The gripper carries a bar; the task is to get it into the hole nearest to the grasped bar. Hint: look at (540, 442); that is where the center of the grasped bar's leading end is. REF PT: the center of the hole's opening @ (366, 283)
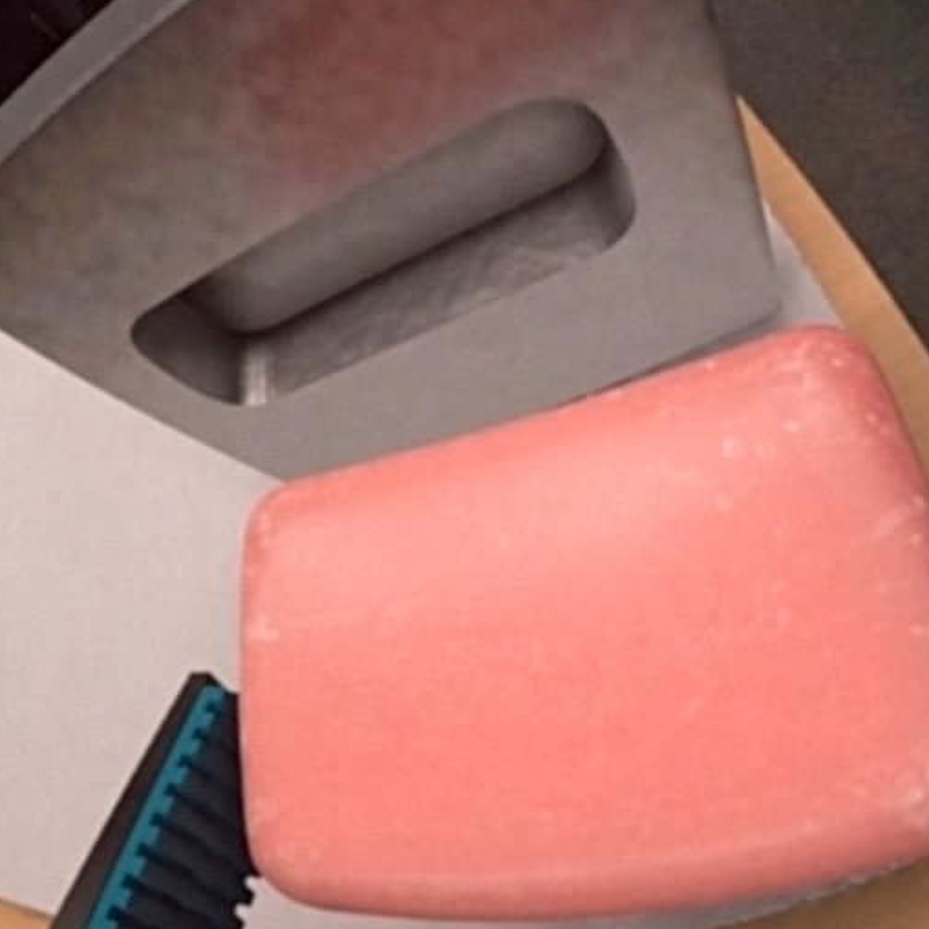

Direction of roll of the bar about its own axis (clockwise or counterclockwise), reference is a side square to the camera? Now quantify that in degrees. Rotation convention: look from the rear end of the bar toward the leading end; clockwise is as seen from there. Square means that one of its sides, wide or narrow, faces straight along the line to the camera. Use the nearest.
Counterclockwise, 17.6°
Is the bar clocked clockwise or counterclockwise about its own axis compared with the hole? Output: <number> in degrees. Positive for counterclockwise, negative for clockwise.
-1.6
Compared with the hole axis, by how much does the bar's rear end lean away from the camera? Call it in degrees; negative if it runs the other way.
-0.1
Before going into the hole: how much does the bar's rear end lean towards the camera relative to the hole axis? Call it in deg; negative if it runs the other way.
0.1
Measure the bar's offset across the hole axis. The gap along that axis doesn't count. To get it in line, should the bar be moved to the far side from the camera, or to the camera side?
To the far side from the camera, 1.4 mm.
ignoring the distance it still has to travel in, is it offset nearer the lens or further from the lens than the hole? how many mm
nearer the lens, 1.4 mm
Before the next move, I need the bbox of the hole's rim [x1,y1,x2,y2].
[136, 96, 636, 406]
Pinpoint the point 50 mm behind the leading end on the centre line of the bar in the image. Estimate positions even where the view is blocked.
(608, 865)
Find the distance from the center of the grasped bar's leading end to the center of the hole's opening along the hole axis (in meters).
0.0307 m
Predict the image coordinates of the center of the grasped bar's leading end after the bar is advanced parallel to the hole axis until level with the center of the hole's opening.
(493, 255)
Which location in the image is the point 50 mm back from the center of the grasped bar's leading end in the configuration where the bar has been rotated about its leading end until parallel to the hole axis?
(650, 855)
